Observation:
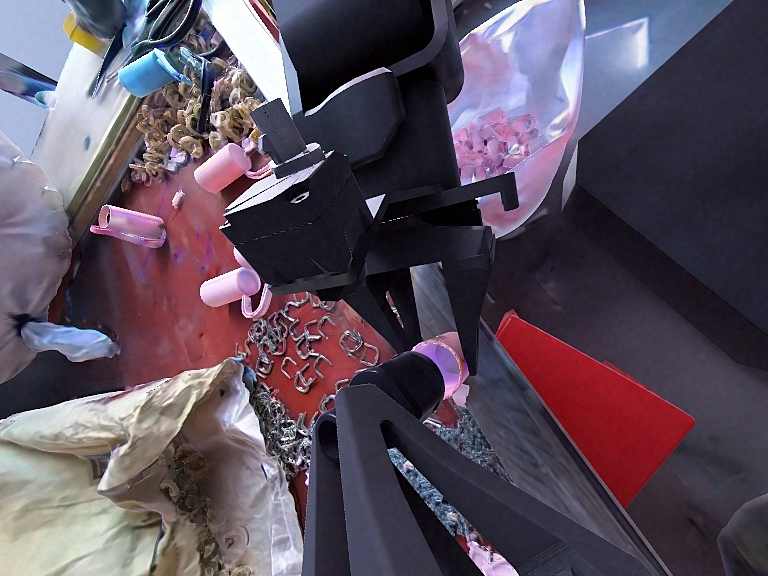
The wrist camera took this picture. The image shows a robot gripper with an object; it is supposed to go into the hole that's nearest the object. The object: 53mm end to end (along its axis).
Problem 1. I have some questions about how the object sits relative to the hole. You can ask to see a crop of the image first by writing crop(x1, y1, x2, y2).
crop(300, 260, 520, 480)
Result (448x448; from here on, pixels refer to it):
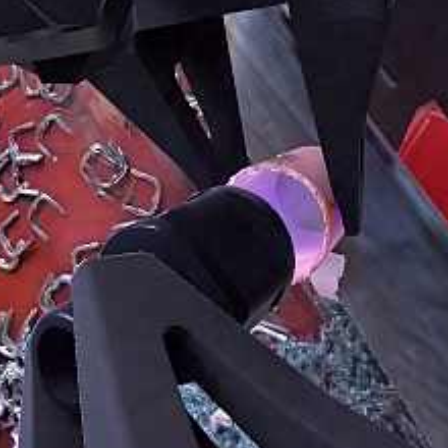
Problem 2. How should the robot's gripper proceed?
Tilt the object's tail end 8 degrees to the right and 5 degrees toward the top of the picture, pivoting on its leading end. Shift the object 1 mm toward the bottom of the picture. Then guide it straight in.
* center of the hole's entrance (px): (270, 224)
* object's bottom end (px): (236, 248)
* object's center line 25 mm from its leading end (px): (172, 291)
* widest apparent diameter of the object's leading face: 134 px
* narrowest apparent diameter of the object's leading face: 107 px
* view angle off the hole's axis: 19 degrees
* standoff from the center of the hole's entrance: 29 mm
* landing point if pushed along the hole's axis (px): (271, 222)
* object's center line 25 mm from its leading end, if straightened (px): (190, 282)
